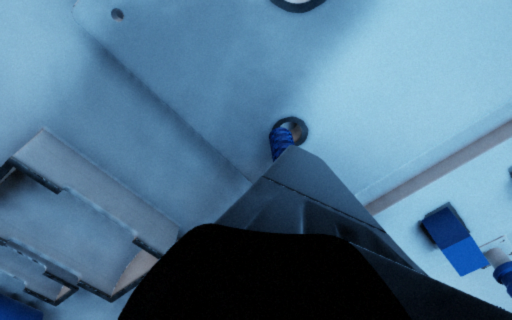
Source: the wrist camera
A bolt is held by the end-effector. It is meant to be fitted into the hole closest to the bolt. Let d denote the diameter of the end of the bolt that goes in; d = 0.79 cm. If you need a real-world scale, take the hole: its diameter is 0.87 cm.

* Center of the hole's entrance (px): [289, 133]
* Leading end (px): [280, 136]
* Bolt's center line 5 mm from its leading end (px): [282, 145]
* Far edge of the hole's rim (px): [291, 144]
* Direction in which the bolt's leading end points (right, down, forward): [-0.07, -0.65, 0.75]
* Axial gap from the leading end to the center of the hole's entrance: 1 mm
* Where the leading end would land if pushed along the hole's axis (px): [280, 135]
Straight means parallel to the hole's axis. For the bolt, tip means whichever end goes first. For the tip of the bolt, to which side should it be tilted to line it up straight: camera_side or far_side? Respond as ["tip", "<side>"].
["tip", "far_side"]
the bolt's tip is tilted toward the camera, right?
yes
